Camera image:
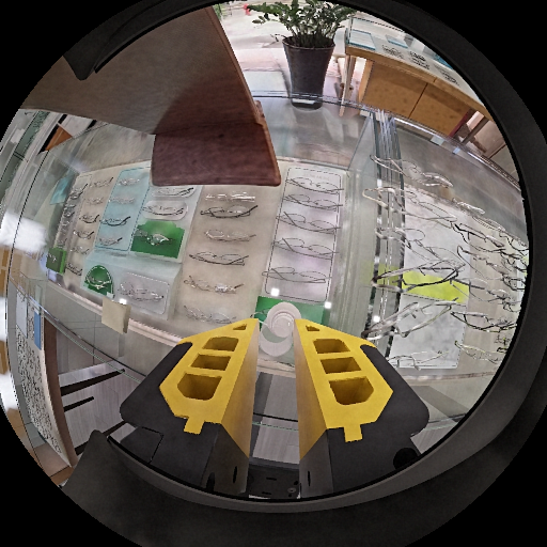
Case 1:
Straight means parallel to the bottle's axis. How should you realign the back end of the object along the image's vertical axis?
Tilt it up
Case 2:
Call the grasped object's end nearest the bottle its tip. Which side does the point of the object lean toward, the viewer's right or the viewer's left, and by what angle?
The viewer's left, 3.2°
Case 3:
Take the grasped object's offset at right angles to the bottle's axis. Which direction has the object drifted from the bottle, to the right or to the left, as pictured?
It has drifted to the left.
